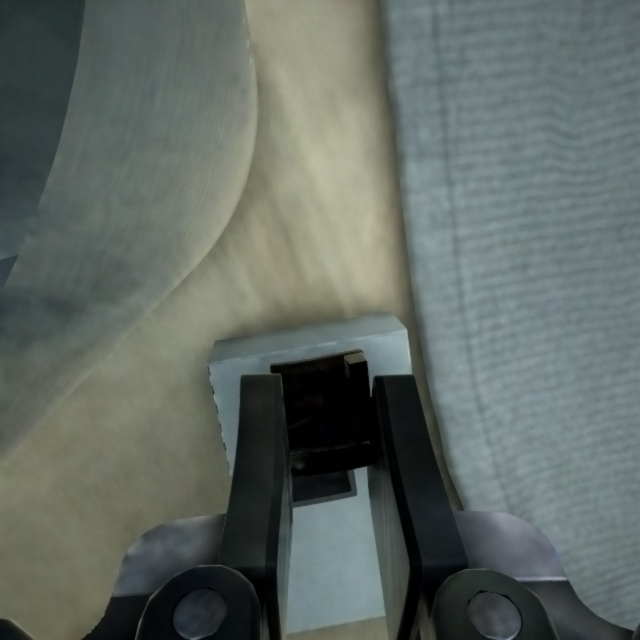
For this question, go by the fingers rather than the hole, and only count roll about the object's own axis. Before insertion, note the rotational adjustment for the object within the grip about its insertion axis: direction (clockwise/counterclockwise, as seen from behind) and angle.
Clockwise, 6°
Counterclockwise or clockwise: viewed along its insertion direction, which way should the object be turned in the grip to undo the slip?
It should be turned clockwise in the grip.
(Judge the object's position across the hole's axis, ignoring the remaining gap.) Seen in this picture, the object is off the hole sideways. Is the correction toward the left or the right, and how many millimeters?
Toward the left, 5 mm
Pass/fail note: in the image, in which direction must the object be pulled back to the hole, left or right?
Left
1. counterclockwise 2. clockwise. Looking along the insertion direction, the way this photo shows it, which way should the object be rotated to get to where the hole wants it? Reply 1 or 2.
1
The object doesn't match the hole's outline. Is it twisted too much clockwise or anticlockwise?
clockwise
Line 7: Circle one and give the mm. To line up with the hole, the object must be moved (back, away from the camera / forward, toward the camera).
Back, away from the camera, 15 mm
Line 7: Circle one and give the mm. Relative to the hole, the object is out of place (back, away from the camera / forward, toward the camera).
Forward, toward the camera, 15 mm
